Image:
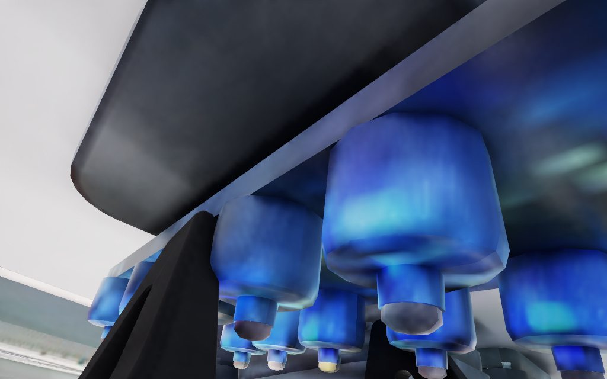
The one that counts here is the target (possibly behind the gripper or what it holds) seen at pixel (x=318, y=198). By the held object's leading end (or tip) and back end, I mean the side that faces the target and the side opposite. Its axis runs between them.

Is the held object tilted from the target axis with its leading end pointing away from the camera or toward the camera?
Toward

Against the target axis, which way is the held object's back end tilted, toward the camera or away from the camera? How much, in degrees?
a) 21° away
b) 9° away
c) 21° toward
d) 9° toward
b

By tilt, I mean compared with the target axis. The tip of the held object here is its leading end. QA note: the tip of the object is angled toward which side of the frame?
Right

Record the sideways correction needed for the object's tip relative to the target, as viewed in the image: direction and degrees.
Left, 3°

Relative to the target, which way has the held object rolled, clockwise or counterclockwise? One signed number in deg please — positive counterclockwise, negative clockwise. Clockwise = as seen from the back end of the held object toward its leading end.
0

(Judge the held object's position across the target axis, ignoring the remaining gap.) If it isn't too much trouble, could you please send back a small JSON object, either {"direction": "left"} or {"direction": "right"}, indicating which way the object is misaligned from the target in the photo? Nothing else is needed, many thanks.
{"direction": "right"}

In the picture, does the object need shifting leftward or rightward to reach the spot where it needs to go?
It needs shifting leftward.

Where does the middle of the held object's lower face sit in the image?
(318, 247)

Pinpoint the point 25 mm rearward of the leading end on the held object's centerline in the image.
(307, 356)

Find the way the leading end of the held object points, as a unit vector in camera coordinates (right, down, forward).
[0.12, -0.85, 0.52]

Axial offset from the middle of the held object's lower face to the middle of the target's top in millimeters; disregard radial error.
16 mm

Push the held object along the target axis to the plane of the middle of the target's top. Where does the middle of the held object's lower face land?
(320, 198)
